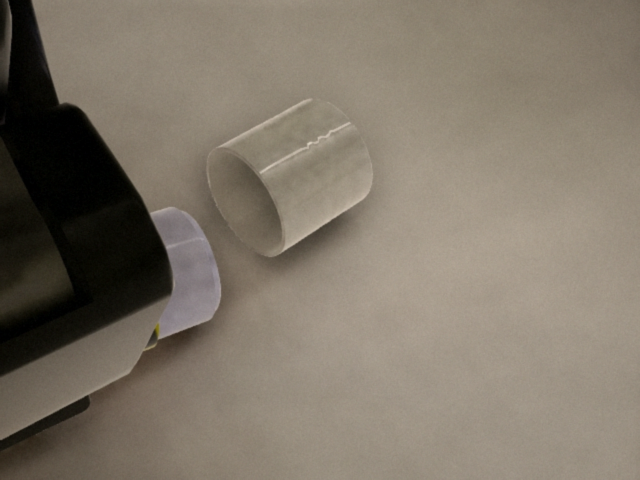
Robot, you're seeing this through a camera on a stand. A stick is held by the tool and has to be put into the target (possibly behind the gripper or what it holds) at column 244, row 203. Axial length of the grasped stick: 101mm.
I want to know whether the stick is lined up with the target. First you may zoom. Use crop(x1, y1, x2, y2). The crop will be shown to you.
crop(40, 60, 340, 360)
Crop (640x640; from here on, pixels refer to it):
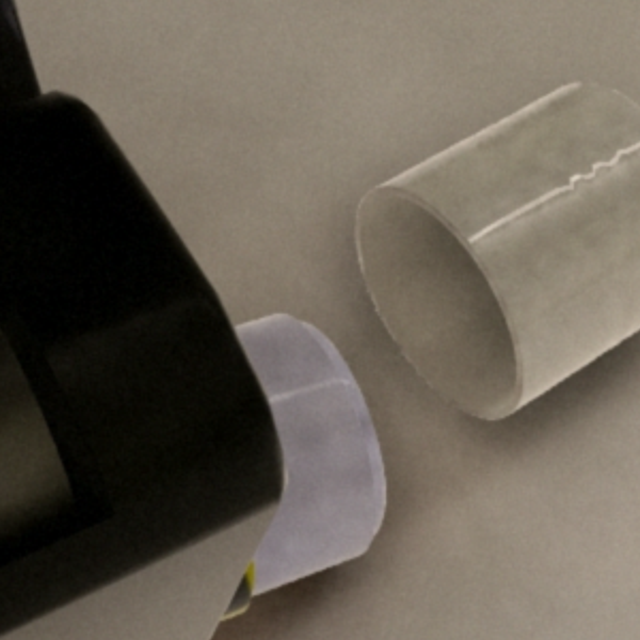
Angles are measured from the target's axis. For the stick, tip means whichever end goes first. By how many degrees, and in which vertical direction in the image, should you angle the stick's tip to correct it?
12° up
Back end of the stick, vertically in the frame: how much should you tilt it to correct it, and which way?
12°, down
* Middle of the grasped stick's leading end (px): (333, 429)
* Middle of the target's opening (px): (436, 305)
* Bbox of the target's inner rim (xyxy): [359, 196, 516, 411]
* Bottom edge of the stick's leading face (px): (373, 538)
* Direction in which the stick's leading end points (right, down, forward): [0.83, -0.30, 0.47]
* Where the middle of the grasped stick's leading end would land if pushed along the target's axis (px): (465, 348)
